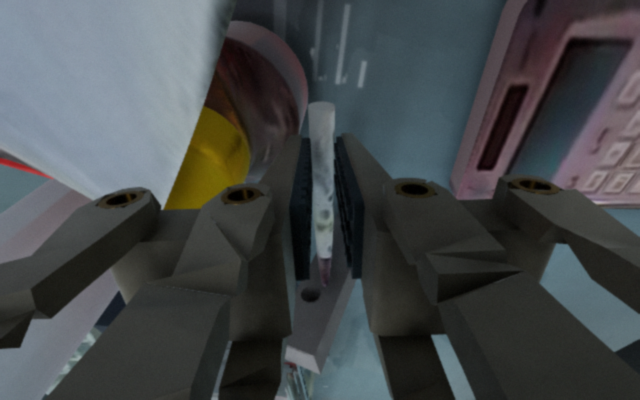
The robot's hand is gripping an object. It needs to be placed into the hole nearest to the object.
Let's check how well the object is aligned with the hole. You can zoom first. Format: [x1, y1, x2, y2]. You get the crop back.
[250, 230, 350, 330]
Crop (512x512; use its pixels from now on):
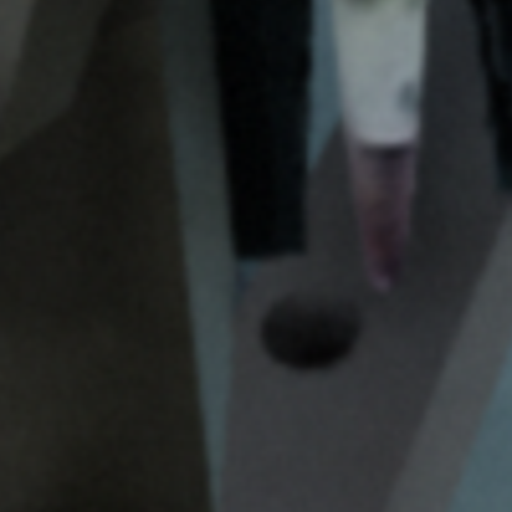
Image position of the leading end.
[384, 276]
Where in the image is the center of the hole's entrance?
[311, 327]
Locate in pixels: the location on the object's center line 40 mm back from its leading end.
[379, 24]
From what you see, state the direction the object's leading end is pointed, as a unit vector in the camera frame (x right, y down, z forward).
[0.02, 0.78, 0.63]
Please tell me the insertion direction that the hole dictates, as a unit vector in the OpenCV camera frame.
[0.14, 0.77, 0.62]
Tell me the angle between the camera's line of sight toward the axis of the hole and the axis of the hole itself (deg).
34 degrees
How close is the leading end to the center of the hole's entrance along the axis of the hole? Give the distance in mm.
3.5 mm
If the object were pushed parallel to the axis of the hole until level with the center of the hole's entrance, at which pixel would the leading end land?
[388, 295]
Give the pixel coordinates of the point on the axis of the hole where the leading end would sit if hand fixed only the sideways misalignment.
[305, 308]
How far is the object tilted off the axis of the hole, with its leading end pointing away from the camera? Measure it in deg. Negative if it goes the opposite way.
+2
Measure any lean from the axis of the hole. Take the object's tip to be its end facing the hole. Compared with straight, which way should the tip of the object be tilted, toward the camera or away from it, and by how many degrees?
Toward the camera, 2°
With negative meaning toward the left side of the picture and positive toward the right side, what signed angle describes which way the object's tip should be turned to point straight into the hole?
+6°
